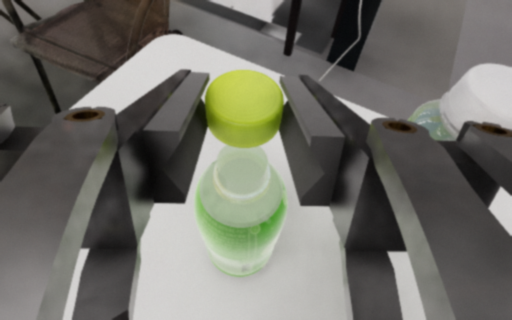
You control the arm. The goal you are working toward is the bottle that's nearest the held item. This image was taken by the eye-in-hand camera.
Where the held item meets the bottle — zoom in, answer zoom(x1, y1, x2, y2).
zoom(170, 70, 330, 230)
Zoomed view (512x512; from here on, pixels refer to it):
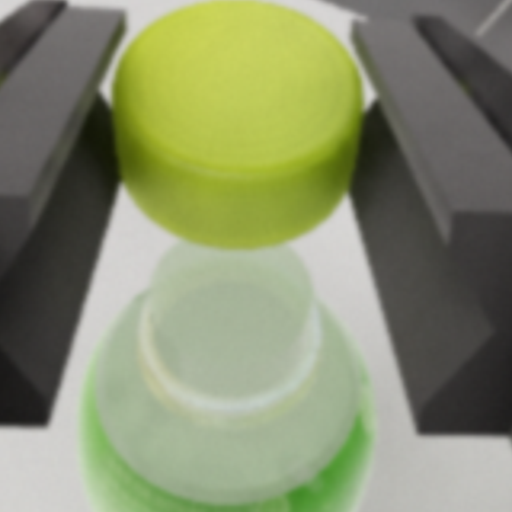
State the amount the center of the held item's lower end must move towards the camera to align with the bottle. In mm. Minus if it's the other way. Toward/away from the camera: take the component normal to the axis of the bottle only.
3
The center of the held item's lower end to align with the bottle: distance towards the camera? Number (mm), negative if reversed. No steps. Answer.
3
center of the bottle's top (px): [231, 291]
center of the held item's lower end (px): [237, 152]
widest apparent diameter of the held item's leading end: 237 px
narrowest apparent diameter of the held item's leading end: 183 px
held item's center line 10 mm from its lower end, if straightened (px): [238, 97]
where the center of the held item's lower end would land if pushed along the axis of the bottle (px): [233, 276]
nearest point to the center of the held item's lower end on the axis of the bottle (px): [235, 169]
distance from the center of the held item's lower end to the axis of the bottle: 3 mm
